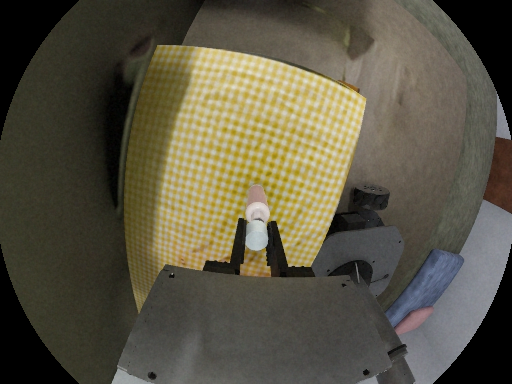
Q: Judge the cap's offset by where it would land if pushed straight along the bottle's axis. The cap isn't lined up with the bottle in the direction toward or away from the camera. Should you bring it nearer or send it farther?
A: Farther
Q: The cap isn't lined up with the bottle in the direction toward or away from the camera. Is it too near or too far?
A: Too near
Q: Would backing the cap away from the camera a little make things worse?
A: No
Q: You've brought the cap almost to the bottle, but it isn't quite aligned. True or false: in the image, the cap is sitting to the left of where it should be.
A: True
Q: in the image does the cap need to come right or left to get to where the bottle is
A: right
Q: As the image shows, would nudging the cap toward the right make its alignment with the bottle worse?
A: No
